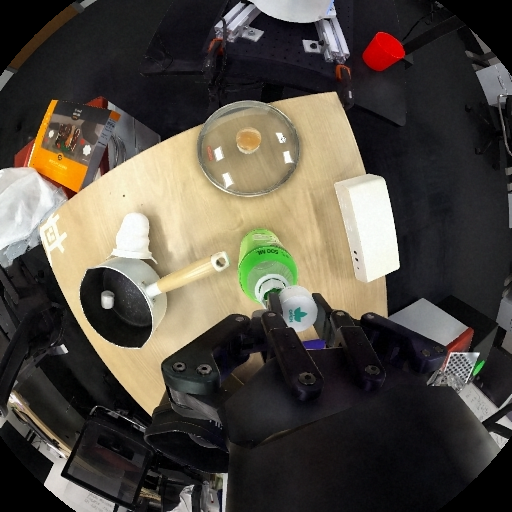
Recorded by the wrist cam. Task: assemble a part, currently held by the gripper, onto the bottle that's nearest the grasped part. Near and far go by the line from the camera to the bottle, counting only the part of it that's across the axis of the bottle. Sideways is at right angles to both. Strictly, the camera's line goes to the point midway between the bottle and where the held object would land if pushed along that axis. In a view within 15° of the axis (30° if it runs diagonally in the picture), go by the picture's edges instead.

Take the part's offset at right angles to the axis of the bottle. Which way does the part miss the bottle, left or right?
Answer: right
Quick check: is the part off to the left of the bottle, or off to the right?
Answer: It's off to the right.
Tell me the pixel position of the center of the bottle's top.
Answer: [275, 299]
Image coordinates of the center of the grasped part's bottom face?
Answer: [293, 302]
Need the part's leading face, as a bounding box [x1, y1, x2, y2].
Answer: [275, 285, 311, 319]
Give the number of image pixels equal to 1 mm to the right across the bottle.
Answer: 1.2
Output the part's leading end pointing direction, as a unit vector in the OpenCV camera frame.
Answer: [0.01, -0.22, 0.98]
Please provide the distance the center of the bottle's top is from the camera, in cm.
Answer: 17.9 cm
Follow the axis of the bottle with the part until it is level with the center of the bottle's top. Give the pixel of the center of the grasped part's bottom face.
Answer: [291, 297]
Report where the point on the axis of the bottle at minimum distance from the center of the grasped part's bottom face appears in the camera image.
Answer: [276, 305]
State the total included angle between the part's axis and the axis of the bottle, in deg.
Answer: 4°
